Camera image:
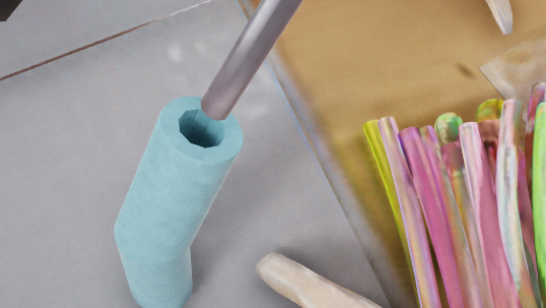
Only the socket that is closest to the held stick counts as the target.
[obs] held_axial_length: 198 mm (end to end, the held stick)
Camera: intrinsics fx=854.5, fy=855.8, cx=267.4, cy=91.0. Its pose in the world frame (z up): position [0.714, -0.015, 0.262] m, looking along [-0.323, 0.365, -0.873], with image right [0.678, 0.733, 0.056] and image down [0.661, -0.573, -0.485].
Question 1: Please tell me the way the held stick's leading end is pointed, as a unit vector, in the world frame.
[-0.09, -0.42, -0.90]
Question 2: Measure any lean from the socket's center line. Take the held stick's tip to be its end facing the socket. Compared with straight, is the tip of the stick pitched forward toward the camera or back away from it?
The tip is pitched back away from the camera.
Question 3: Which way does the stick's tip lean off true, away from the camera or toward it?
Away
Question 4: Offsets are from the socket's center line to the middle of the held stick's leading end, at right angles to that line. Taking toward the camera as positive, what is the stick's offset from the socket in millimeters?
4 mm
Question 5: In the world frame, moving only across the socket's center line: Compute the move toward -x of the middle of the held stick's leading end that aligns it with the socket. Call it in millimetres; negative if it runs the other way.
3
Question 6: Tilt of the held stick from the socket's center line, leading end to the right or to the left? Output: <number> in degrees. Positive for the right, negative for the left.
-5
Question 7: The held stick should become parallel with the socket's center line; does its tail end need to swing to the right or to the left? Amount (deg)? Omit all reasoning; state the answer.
left, 5°
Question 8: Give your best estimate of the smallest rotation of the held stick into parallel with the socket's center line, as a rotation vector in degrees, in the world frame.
[1, -5, 2]
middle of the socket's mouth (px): (202, 128)
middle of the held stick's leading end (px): (214, 108)
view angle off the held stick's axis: 45°
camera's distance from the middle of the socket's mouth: 19.8 cm
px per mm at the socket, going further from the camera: 3.0
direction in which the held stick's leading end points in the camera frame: [-0.42, 0.62, 0.67]
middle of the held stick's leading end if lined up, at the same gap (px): (217, 95)
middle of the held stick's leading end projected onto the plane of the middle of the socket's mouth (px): (199, 140)
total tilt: 5°
